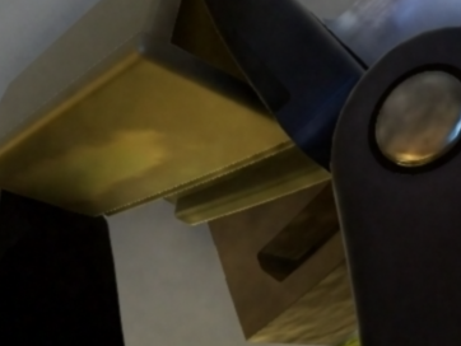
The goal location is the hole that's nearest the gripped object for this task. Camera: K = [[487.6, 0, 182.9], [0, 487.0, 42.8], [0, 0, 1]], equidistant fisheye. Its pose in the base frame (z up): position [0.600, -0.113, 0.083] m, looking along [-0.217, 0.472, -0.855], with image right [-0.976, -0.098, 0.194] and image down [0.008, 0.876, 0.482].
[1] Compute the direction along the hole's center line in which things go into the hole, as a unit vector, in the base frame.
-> [-0.87, 0.49, 0.00]
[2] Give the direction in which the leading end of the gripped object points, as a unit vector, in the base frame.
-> [-0.78, 0.62, 0.08]
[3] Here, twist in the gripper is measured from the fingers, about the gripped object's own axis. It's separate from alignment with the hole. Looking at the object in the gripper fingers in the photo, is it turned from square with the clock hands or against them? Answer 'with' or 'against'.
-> with
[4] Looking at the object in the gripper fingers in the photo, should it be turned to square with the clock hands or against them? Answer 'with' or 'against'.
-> against
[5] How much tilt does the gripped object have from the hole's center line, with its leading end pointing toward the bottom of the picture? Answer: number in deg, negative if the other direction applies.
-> 10
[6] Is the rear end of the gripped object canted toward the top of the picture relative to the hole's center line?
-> Yes
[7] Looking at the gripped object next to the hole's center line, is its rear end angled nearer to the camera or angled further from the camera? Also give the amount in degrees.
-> Nearer, 1°
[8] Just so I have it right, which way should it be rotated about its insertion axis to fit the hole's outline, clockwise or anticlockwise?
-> Anticlockwise
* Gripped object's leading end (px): [270, 183]
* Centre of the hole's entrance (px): [336, 203]
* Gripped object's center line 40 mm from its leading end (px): [77, 48]
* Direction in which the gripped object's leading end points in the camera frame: [0.72, 0.57, 0.39]
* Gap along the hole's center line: 18 mm
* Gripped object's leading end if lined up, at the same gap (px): [272, 180]
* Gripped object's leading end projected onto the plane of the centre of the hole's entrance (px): [334, 205]
